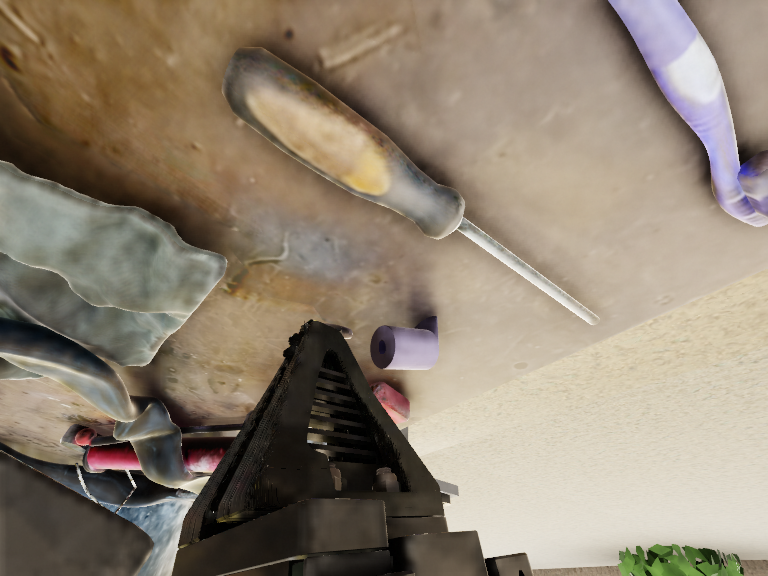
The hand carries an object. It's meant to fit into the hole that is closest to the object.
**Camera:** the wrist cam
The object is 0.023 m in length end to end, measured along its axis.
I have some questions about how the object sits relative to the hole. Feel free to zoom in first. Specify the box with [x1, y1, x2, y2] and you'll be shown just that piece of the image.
[300, 280, 400, 380]
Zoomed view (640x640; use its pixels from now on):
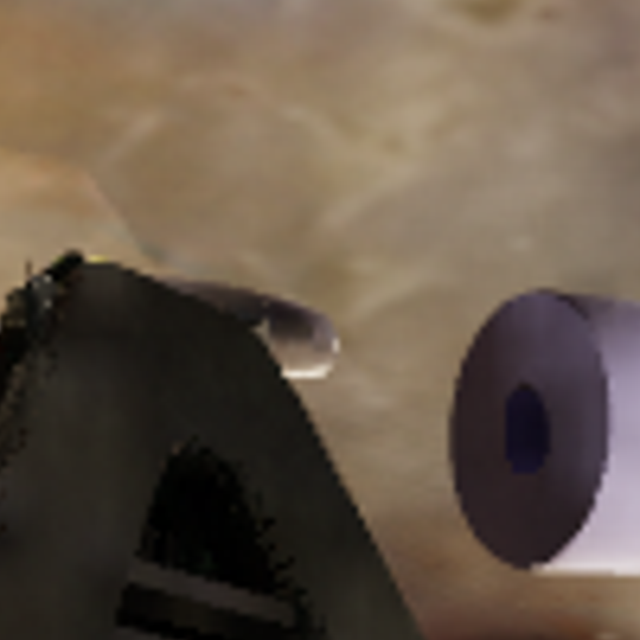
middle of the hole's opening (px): (526, 428)
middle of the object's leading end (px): (328, 342)
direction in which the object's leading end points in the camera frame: [0.71, 0.16, 0.69]
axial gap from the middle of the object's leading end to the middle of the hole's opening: 0.0179 m
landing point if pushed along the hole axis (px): (520, 358)
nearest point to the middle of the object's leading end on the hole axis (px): (332, 415)
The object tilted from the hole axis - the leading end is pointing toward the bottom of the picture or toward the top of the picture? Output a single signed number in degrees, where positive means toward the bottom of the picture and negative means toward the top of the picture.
0
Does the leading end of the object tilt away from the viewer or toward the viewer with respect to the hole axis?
away
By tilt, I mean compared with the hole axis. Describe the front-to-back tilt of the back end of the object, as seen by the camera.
Leaning toward the camera
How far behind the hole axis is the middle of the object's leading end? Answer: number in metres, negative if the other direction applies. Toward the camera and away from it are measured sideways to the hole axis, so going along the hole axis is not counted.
0.0015
